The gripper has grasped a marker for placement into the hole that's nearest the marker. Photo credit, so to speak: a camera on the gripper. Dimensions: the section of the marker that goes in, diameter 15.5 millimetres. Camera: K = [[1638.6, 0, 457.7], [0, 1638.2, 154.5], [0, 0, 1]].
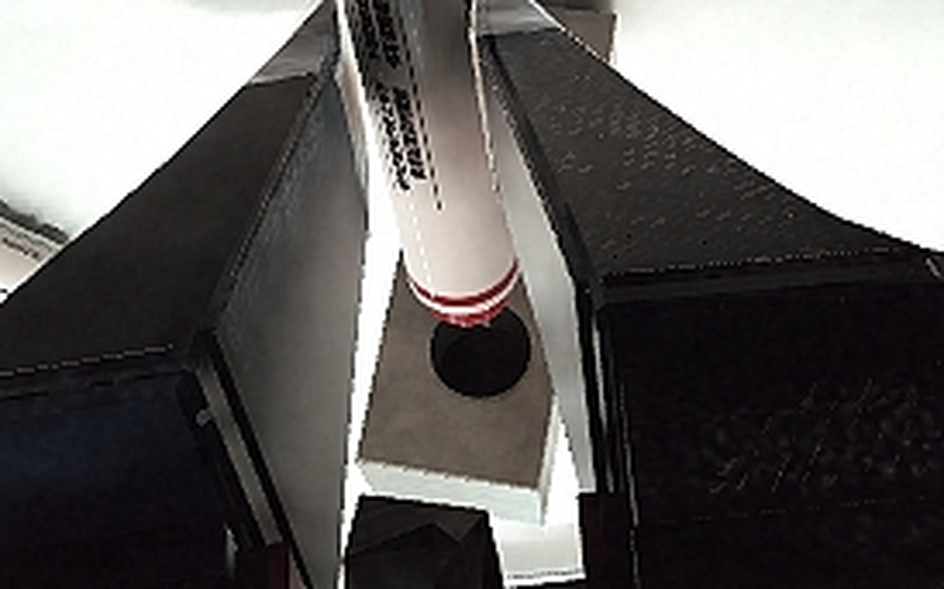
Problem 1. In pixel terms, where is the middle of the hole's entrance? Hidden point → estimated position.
(480,348)
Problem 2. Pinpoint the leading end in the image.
(467,291)
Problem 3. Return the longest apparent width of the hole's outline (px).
101
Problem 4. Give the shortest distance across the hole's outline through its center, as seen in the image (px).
96
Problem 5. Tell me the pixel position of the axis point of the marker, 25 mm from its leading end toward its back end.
(447,186)
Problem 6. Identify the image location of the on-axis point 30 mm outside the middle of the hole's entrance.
(465,285)
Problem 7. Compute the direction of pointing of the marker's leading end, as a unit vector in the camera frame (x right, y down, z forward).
[0.11, 0.61, 0.79]
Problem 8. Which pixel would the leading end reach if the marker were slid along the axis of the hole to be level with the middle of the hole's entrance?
(484,363)
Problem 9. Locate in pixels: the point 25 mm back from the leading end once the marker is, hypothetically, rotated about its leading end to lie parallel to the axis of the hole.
(452,225)
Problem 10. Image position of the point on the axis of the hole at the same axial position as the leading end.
(463,274)
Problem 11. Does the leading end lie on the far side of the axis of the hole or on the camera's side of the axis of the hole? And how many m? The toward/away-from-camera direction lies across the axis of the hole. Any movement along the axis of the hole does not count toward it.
0.0026 m to the camera's side
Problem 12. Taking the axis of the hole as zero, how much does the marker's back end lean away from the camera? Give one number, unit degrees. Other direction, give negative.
13
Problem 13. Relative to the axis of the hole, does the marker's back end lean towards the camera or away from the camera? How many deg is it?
13 degrees away
